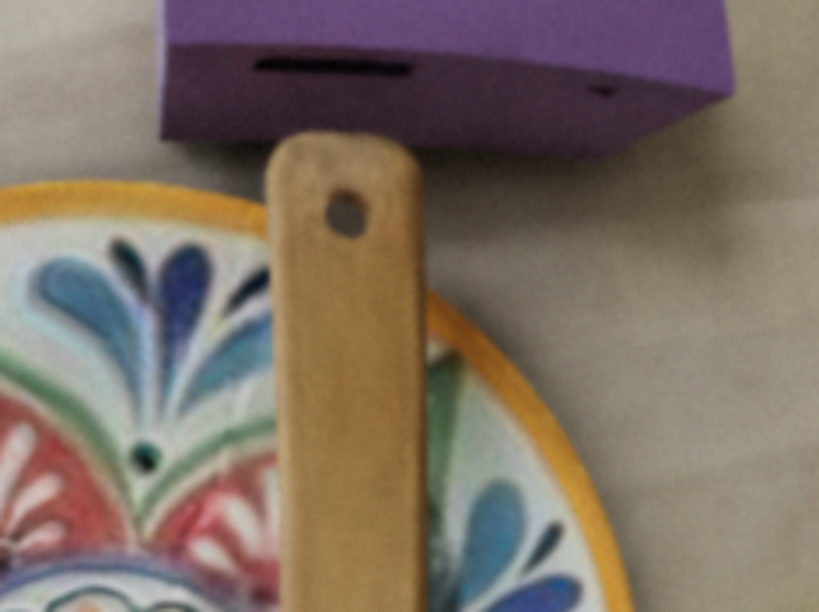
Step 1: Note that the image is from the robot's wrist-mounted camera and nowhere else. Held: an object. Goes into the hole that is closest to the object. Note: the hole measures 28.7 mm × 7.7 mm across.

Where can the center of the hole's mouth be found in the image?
(335, 66)
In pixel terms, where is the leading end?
(342, 139)
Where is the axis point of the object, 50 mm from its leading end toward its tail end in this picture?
(348, 418)
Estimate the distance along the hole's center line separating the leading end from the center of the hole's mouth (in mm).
15 mm
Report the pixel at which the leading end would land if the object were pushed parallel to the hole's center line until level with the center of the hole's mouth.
(337, 61)
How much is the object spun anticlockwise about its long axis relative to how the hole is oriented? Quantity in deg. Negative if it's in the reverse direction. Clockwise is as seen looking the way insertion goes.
2.0
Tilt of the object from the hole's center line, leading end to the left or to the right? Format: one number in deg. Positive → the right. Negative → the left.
0.6
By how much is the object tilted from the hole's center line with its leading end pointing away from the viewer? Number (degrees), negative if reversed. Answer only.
8.4
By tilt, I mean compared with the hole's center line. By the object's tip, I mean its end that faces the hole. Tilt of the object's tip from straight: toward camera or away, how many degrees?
Away, 8.4°
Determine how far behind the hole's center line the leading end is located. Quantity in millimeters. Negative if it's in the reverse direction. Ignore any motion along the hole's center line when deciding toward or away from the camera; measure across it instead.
-3
